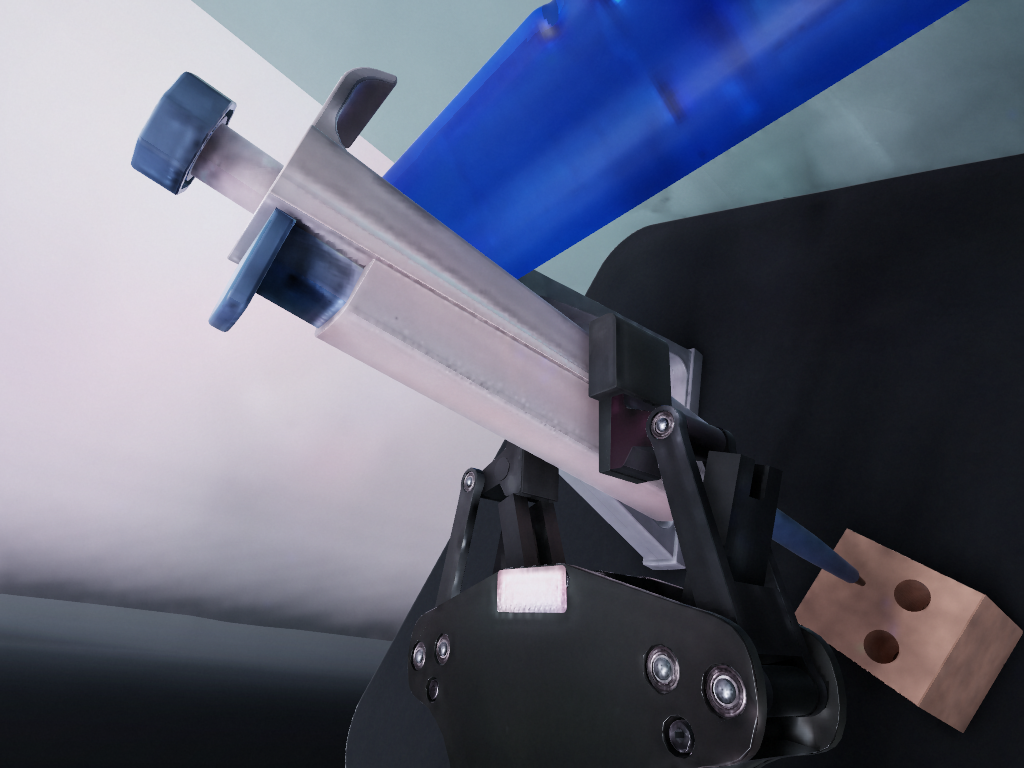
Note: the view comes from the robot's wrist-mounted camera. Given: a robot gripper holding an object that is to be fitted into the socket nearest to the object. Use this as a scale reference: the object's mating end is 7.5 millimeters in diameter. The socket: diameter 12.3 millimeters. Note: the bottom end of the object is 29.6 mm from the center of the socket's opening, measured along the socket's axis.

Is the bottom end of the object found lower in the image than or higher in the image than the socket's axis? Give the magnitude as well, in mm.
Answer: Lower, 2.5 mm
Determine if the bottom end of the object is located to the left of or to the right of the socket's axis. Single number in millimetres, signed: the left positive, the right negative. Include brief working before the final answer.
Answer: Bottom at (861, 582), socket at (912, 595)
Gap along the axis ≈ 29.6 mm
Pushed straight in, it lands at (895, 608)
Its miss has a component of 21.0 px to the left
Scale that way ≈ 2.8 px/mm
Offset = 21.0 / 2.8 = 7.5 mm
Answer: 7.5
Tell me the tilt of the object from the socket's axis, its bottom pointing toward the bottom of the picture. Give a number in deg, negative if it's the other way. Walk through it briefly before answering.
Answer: Bottom at (861, 582)
50 mm back along its center line: (791, 535)
If it were straight, that would be at (793, 530)
The difference has a component of 3.5 px toward the bottom of the picture
At about 2.94 px/mm, that's 3.5 / 2.94 = 1.2 mm
Its tail end leans asin(1.2 / 50) = 1° that way, so its bottom points toward the top of the picture
Answer: -1
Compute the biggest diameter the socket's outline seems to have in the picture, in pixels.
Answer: 37 px
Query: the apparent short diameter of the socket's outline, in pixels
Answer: 31 px
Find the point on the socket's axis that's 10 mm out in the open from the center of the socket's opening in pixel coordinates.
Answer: (901, 586)
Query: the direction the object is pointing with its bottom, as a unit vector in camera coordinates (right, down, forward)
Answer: [0.74, 0.47, 0.47]
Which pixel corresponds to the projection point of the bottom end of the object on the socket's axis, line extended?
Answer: (879, 568)
